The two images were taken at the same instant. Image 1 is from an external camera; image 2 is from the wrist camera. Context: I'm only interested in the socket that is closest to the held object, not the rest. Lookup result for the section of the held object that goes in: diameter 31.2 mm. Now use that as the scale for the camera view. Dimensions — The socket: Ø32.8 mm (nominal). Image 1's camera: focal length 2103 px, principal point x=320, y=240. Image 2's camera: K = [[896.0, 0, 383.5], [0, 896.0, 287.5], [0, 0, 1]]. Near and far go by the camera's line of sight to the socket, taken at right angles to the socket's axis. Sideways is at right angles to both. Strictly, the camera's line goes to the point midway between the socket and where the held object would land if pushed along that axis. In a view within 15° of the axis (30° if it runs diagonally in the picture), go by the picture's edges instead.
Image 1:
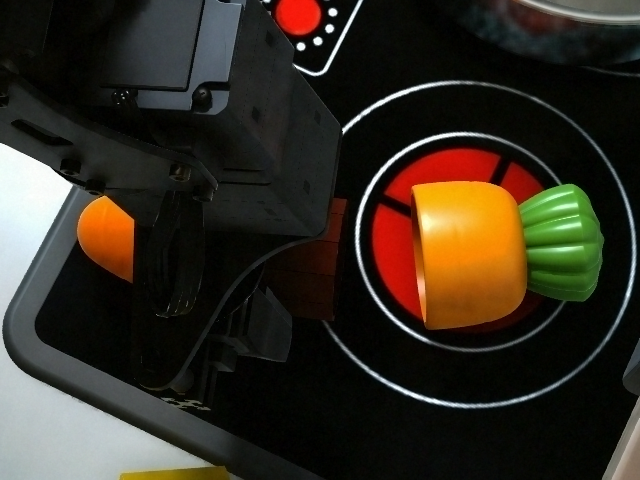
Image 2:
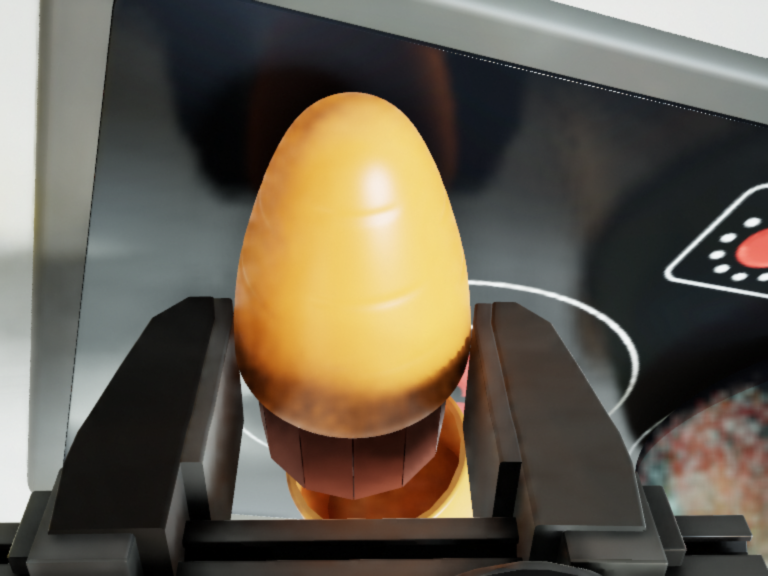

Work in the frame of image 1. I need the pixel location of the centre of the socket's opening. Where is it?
x=418, y=258
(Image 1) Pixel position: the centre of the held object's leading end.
x=341, y=260
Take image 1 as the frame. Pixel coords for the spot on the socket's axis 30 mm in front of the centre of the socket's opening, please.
x=302, y=269
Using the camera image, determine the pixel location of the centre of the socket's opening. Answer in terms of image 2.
x=375, y=450
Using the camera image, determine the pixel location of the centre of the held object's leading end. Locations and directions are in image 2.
x=353, y=416
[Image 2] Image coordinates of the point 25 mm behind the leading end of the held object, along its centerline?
x=353, y=331
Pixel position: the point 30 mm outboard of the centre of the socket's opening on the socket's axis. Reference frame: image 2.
x=336, y=367
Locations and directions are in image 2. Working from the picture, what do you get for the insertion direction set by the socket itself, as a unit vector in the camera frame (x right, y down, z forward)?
[0.21, 0.61, 0.76]
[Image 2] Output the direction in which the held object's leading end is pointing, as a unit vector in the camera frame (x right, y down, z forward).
[-0.03, 0.64, 0.77]
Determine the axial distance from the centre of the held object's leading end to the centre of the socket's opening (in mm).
20.0
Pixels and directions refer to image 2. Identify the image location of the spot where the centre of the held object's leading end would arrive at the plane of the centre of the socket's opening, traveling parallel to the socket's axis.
x=377, y=468
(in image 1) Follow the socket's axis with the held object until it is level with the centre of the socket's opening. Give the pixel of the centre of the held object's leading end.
x=419, y=252
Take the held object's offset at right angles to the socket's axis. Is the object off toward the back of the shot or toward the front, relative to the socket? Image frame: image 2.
Toward the front
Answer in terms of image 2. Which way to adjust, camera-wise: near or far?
Far.
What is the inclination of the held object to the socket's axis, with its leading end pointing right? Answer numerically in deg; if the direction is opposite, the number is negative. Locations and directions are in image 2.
-13.2
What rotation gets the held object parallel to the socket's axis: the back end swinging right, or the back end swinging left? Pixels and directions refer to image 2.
left
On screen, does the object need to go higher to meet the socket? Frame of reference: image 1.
No
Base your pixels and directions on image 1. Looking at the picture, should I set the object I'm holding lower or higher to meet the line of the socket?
lower
